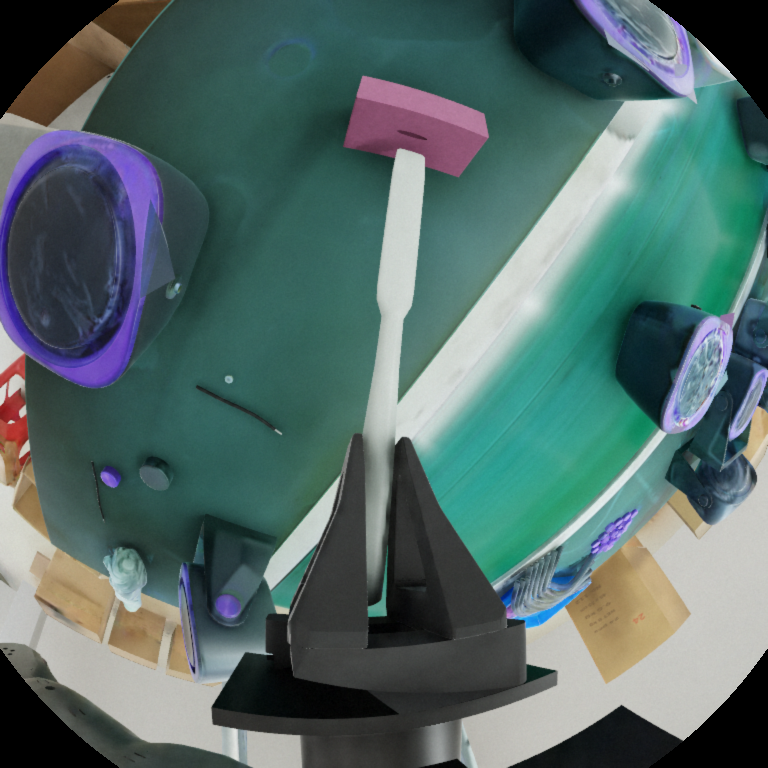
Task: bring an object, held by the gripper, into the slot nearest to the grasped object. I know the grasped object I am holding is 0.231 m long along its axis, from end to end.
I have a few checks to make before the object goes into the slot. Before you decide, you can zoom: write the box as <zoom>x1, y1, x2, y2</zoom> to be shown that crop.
<zoom>350, 110, 480, 240</zoom>
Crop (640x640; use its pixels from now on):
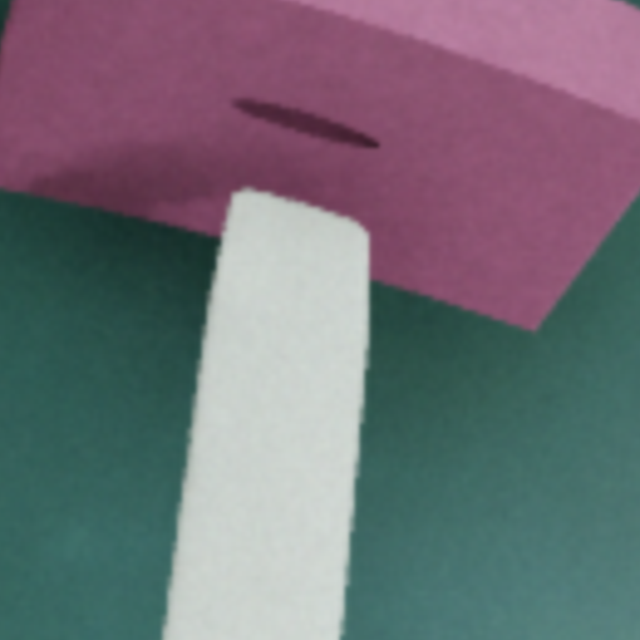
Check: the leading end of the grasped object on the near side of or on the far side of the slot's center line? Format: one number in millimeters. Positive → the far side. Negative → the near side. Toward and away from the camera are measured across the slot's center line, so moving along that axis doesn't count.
3.1
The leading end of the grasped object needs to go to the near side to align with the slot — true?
Yes
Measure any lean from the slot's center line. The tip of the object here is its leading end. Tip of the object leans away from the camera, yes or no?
No
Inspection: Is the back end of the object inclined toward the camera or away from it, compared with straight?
The back end is inclined 2° away from the camera.
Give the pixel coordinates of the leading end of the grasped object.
(302, 206)
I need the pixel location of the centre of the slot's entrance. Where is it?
(305, 123)
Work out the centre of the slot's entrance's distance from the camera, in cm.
20.5 cm
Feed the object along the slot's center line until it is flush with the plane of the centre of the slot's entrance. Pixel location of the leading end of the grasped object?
(305, 141)
